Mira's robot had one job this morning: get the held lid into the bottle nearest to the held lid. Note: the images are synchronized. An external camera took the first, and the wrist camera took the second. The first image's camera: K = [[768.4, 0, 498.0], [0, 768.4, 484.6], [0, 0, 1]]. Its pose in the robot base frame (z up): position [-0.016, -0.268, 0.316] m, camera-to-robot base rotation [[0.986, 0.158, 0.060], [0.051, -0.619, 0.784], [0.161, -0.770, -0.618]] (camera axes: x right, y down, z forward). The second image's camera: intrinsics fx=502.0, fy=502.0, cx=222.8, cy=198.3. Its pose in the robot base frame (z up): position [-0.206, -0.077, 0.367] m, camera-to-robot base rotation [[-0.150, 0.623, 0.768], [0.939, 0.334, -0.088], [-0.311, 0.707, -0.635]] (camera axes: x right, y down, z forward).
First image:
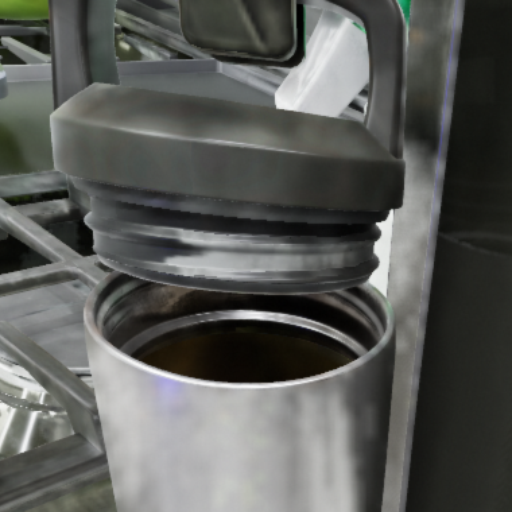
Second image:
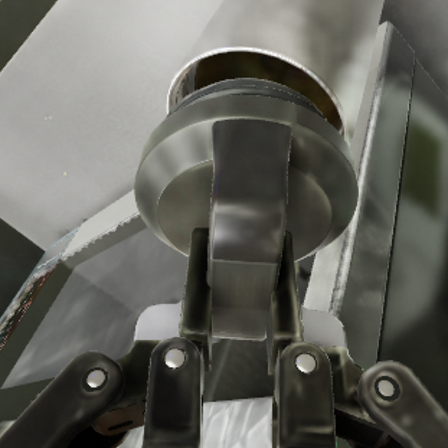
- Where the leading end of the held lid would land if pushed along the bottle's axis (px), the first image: (243, 305)
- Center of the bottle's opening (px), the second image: (252, 131)
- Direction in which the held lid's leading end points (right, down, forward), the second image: [0.06, -0.74, 0.67]
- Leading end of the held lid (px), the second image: (246, 146)
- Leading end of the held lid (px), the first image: (241, 269)
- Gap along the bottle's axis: 9.8 mm

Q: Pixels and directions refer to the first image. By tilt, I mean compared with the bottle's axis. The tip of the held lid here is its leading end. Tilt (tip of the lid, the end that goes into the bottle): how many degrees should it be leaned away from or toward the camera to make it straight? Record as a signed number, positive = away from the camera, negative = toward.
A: 14.5°
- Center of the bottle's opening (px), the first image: (246, 307)
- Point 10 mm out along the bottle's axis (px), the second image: (245, 148)
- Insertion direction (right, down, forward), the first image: [-0.16, 0.77, 0.62]
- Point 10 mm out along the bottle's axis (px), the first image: (245, 269)
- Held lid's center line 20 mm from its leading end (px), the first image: (240, 181)
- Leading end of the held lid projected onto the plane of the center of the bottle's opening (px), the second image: (253, 130)
